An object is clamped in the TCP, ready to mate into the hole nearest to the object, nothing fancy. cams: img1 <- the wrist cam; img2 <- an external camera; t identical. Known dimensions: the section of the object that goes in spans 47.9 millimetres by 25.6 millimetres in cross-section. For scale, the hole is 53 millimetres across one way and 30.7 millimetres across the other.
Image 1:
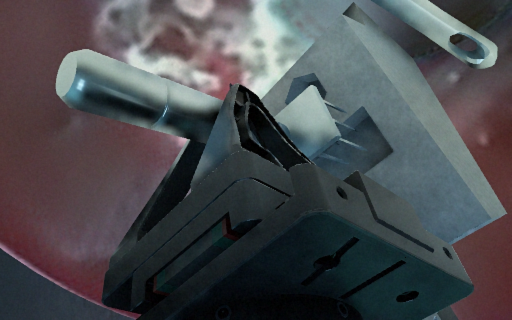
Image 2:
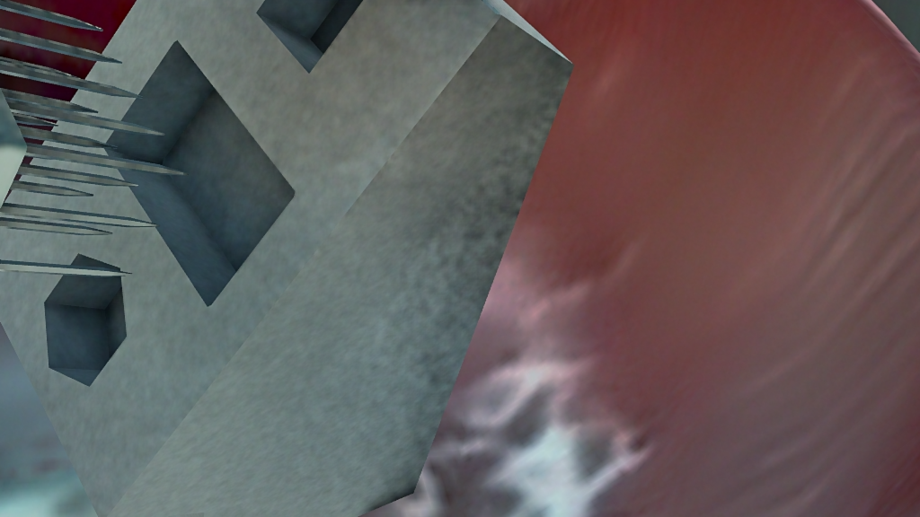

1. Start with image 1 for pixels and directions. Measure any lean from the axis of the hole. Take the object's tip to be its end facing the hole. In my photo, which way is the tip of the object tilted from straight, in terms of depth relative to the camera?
Toward the camera
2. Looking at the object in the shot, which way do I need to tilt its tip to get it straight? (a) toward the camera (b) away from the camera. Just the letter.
b
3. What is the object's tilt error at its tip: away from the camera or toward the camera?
The tip is off by 2° toward the camera.
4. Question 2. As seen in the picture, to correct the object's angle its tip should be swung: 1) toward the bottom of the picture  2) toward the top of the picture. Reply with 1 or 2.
2
